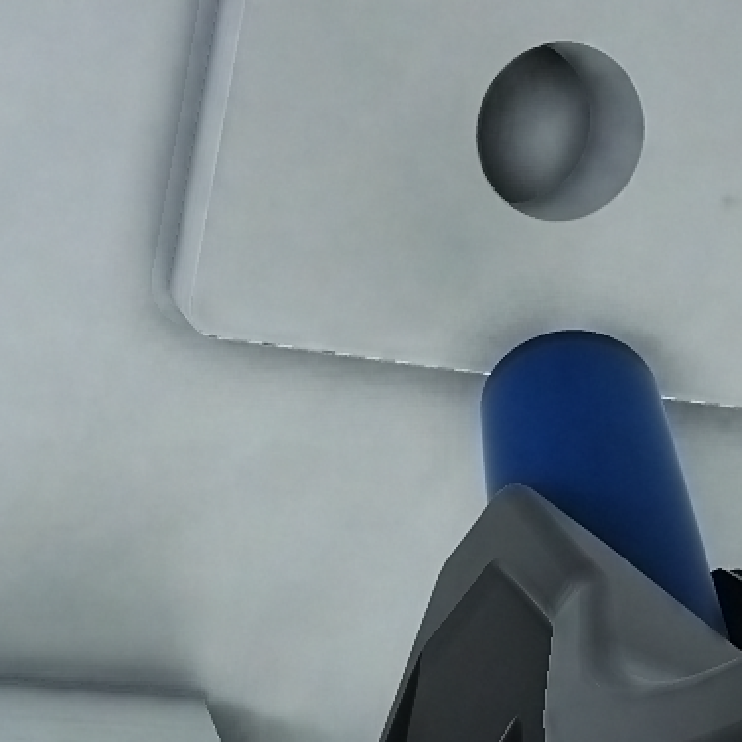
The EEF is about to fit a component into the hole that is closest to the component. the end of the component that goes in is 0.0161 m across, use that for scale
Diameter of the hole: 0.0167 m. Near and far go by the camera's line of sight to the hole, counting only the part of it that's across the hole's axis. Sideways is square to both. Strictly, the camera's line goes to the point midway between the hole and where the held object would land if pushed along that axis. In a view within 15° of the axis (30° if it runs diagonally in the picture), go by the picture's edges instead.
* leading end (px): (569,407)
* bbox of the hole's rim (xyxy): [478, 43, 644, 220]
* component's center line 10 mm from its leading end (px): (580,468)
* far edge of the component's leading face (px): (647,443)
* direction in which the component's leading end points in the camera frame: [0.00, -0.40, 0.92]
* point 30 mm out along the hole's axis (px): (703,163)
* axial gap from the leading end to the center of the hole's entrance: 12 mm
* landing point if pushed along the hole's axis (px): (522,377)
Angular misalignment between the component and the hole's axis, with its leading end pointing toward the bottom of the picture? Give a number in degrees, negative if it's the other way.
-21
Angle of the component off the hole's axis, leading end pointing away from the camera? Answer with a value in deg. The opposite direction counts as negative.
8
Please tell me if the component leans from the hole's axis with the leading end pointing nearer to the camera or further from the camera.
further
